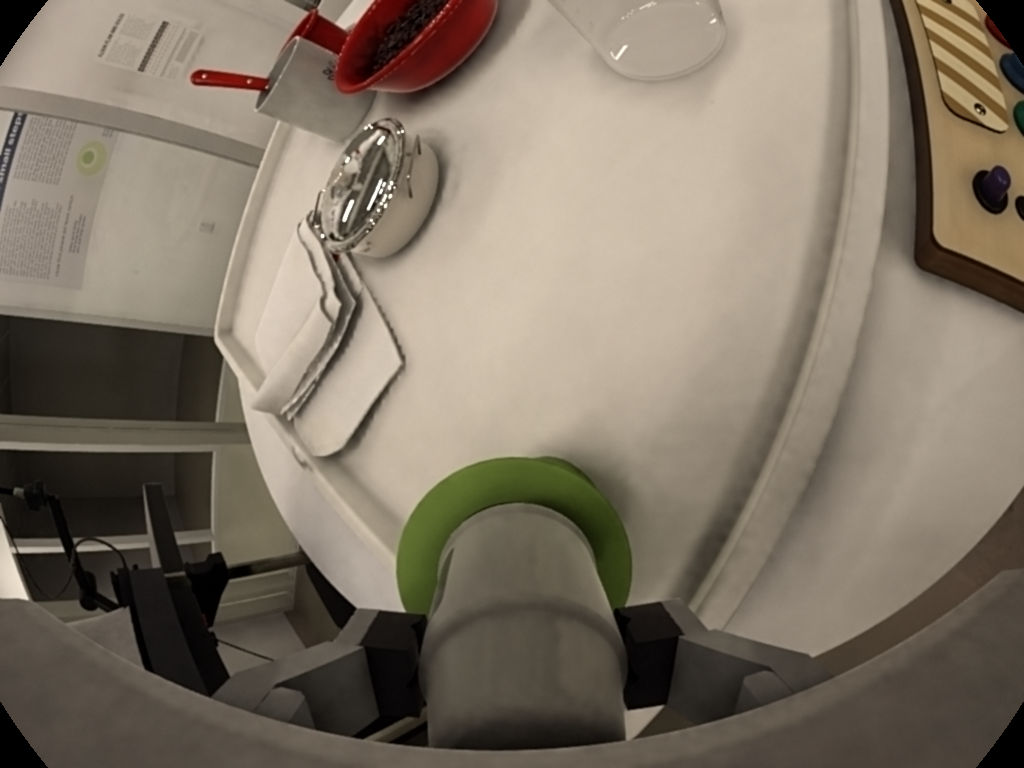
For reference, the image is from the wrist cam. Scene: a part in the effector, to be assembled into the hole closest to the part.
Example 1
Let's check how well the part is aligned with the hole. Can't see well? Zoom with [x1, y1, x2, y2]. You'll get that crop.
[330, 378, 720, 768]
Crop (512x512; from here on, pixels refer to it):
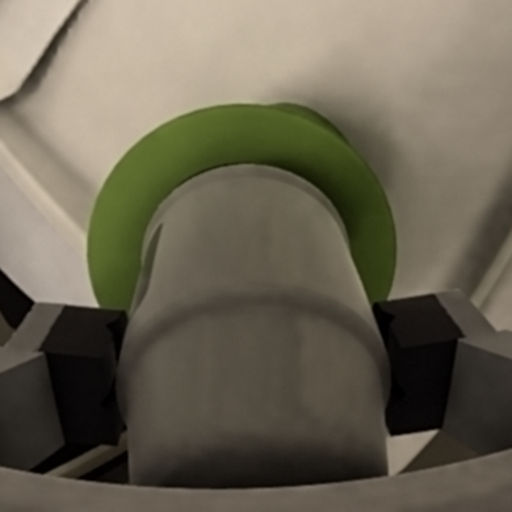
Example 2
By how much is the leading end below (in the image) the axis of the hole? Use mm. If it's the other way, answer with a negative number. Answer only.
-1.4
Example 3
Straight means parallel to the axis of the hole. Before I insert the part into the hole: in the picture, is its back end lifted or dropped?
Dropped
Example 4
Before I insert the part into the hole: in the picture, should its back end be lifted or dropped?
Lifted
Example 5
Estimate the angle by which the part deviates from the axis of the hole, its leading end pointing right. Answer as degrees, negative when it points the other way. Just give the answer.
-1
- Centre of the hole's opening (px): (242, 259)
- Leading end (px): (245, 260)
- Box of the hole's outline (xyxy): [143, 163, 340, 348]
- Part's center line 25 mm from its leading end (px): (249, 316)
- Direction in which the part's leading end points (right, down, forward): [-0.01, 0.03, 1.00]
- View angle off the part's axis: 25°
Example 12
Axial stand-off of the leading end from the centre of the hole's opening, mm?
Hard to tell when looking along the axis: about 2 to 16 mm. A side view would help.
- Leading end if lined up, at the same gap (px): (242, 266)
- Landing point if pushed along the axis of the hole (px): (245, 254)
